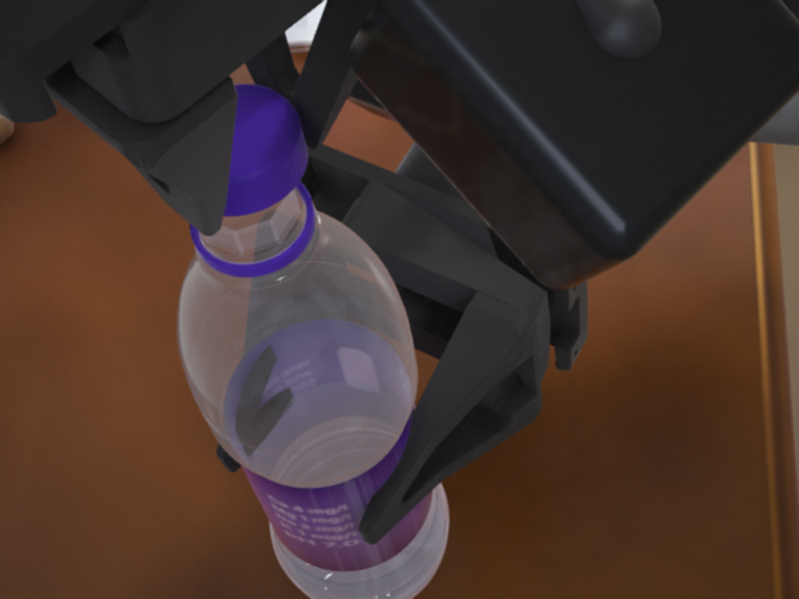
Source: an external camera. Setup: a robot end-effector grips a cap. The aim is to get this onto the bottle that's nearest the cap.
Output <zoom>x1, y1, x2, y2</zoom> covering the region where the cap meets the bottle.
<zoom>150, 80, 370, 300</zoom>
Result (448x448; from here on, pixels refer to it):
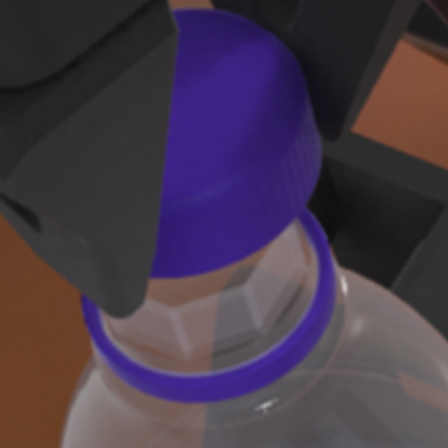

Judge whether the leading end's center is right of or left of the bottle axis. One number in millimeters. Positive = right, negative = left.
+2.2

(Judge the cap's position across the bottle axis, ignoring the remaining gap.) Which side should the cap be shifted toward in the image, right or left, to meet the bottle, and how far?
Left, 2.2 mm

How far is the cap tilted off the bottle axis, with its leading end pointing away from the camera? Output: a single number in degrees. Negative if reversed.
-4

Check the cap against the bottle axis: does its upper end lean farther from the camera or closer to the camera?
farther

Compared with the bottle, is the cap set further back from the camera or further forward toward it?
Further back

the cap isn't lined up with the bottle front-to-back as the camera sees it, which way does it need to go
forward, toward the camera
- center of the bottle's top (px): (186, 226)
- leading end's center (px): (189, 174)
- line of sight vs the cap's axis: 45°
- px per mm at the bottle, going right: 9.0
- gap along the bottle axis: 6.6 mm
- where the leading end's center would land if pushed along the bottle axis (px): (202, 211)
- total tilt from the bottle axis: 4°
